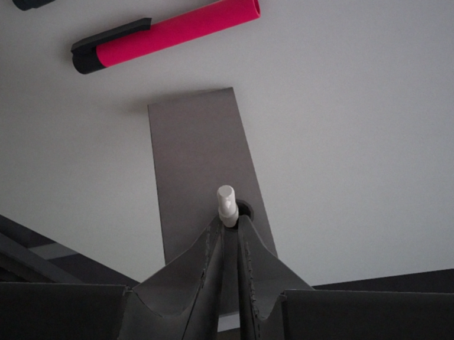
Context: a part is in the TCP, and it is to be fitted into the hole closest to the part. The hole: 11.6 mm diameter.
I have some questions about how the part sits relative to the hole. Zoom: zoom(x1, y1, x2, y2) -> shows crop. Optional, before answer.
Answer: zoom(170, 110, 330, 270)
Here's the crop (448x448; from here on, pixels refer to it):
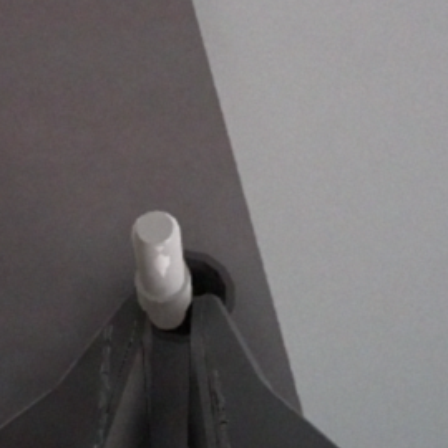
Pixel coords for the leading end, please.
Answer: (167, 312)
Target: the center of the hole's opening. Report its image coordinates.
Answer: (184, 295)
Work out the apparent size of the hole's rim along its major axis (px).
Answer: 86 px
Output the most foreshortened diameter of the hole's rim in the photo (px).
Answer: 76 px
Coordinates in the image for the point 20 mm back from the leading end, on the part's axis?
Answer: (156, 236)
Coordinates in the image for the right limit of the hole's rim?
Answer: (226, 287)
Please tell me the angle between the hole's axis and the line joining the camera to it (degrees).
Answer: 27 degrees
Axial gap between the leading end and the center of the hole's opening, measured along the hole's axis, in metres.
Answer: 0.0130 m
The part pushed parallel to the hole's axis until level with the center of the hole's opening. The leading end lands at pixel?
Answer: (176, 355)
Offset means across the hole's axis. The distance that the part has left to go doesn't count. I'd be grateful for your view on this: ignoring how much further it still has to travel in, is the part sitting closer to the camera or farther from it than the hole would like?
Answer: closer
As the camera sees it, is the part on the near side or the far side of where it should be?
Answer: the near side
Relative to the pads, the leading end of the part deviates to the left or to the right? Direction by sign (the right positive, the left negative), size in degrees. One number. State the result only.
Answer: 2
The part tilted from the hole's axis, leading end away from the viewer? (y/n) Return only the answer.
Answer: yes
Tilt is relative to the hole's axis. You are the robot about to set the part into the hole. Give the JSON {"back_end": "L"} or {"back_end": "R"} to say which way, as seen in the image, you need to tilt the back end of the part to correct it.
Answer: {"back_end": "L"}
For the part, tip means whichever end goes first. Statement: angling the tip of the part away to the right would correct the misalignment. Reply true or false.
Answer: true
